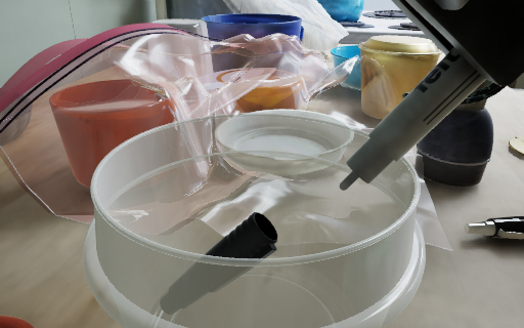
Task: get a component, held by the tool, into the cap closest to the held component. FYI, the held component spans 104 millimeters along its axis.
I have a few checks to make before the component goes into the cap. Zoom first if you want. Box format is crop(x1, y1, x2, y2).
crop(230, 50, 490, 310)
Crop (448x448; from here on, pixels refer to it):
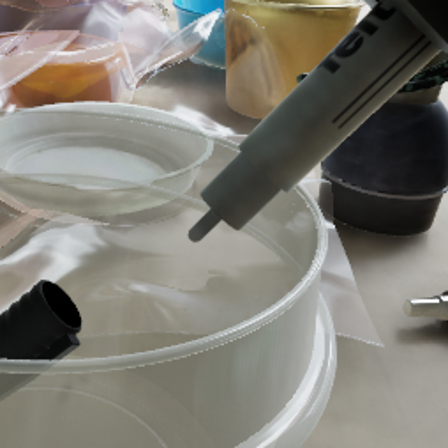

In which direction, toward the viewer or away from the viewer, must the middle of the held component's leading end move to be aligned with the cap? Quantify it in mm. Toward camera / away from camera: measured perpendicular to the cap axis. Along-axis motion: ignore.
away, 5.7 mm

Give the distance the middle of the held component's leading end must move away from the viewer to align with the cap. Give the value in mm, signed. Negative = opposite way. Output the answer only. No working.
5.7

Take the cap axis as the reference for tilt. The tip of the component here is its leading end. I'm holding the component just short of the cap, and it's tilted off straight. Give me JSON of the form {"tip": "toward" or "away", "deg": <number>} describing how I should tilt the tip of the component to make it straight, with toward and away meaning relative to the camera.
{"tip": "toward", "deg": 3}

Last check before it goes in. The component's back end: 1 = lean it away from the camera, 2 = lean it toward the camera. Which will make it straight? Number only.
1

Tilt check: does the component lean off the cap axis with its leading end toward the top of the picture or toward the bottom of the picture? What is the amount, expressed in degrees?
down, 6 degrees

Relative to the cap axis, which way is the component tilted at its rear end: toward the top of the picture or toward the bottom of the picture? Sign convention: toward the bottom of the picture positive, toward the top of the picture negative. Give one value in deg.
-6

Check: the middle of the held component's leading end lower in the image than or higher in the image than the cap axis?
lower

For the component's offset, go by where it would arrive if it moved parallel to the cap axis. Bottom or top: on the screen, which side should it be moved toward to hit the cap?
top

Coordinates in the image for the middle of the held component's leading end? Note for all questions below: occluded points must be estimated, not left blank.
(189, 240)

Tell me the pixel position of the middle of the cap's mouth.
(61, 304)

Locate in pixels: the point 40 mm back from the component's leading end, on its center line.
(374, 60)

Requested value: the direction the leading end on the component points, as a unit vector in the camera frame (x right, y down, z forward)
[-0.64, 0.70, 0.32]

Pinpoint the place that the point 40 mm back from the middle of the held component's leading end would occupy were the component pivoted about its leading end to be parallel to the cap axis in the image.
(392, 81)

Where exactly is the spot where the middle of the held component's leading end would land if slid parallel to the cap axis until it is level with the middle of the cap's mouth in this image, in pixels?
(69, 334)
